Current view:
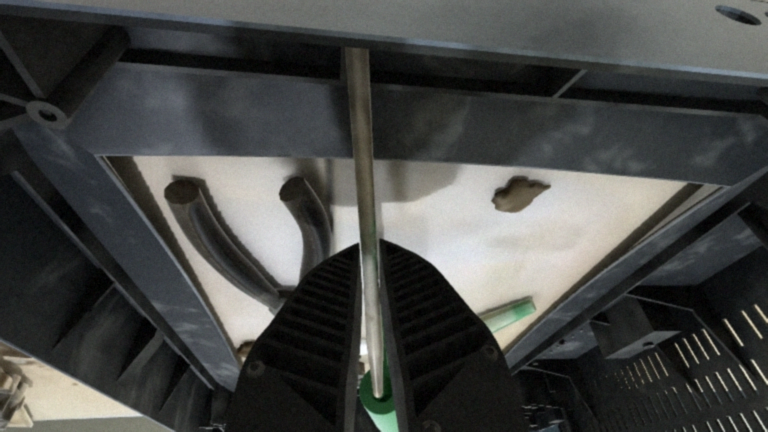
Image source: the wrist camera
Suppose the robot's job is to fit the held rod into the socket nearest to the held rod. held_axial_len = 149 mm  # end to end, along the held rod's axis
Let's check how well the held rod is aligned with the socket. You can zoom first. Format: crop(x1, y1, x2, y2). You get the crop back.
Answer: crop(330, 332, 430, 432)
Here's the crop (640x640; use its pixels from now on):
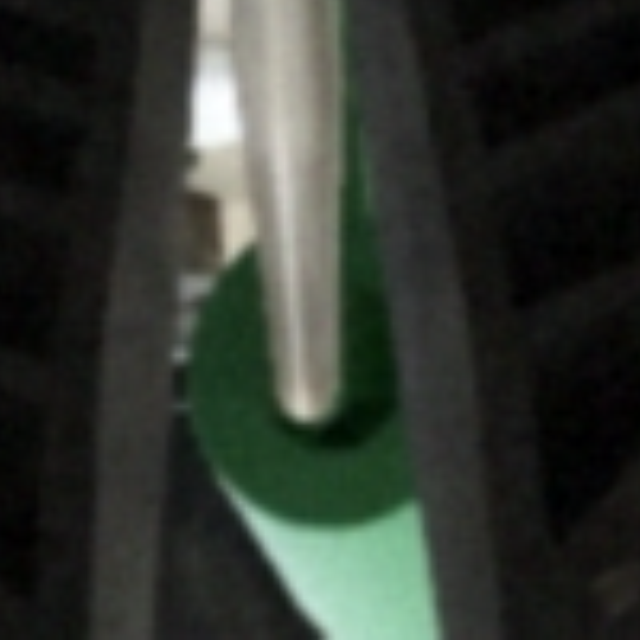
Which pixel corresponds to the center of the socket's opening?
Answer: (332, 364)
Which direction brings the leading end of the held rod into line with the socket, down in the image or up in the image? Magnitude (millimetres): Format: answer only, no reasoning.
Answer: Up, 3.8 mm
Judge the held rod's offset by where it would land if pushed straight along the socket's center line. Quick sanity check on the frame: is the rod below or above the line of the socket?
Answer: Below
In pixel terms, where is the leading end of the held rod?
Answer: (307, 391)
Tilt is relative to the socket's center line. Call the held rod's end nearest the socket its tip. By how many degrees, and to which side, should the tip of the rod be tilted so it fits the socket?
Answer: 3.7° to the right
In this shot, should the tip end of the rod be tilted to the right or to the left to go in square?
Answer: It should be tilted to the right.
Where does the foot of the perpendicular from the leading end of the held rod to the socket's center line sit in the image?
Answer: (320, 332)
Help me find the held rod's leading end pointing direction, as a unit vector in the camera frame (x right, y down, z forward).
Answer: [0.02, 0.80, 0.60]
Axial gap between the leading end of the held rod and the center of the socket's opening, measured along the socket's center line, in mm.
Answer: Unclear when looking along the axis: probably 0 to 20 mm. A look from the side would settle it.
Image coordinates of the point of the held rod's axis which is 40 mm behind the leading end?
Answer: (286, 53)
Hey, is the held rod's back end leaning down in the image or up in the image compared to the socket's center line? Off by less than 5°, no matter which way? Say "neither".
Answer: Up
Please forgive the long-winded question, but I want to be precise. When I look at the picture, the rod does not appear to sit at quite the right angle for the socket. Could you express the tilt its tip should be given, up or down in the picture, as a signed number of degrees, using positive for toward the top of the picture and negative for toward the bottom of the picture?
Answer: +14.6°
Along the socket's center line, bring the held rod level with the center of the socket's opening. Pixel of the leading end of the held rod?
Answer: (319, 420)
